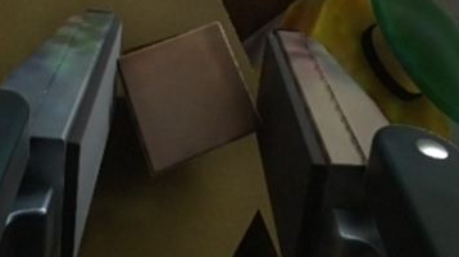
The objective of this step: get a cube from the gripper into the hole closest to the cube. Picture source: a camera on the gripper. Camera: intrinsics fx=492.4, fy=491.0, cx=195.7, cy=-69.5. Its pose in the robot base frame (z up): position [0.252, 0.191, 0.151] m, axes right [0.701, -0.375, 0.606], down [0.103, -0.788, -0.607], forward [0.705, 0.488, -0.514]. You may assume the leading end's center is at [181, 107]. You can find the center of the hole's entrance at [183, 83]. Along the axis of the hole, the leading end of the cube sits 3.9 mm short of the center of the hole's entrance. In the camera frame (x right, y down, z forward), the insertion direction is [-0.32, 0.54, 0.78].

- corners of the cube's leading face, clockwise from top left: [119, 79], [207, 46], [244, 137], [151, 177]
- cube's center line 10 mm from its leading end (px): [184, 100]
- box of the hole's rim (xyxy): [121, 26, 244, 151]
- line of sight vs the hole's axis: 24.3°
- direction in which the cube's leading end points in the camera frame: [-0.09, 0.45, 0.89]
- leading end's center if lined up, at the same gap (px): [188, 77]
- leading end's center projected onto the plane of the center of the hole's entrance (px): [175, 112]
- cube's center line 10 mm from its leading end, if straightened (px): [196, 93]
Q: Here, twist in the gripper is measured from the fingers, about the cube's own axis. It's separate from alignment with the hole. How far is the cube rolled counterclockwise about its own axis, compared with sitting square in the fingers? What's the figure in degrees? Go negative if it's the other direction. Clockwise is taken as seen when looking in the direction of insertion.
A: 26.1
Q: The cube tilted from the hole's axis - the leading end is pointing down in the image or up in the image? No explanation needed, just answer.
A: up
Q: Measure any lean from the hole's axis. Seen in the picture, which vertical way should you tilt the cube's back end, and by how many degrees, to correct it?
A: Up, 7.9°
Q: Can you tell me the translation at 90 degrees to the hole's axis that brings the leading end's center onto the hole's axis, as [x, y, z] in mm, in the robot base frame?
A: [3.3, 5.3, 1.8]
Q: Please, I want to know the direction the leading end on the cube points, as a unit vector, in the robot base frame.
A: [0.61, 0.11, -0.78]
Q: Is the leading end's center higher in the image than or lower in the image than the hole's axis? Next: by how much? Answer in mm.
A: 6.3 mm lower
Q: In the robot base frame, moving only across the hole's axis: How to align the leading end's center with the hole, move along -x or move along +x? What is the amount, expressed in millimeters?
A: 3.3 mm +x
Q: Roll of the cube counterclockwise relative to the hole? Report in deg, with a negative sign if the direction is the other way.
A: -0.2
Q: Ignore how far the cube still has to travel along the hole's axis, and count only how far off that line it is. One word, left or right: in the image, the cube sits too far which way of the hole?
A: left
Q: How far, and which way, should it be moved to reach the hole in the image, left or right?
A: 1.5 mm right
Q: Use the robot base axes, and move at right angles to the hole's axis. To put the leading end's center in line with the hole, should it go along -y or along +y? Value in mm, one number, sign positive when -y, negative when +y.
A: -5.3
